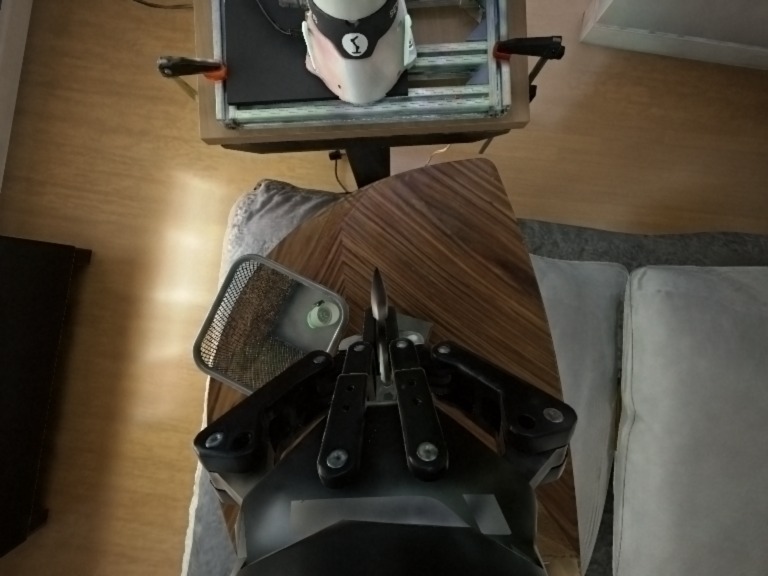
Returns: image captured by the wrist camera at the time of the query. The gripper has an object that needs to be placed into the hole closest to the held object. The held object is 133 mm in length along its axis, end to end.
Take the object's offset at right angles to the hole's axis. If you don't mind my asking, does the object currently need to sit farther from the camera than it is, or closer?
closer
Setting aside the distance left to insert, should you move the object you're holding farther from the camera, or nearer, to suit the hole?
Nearer
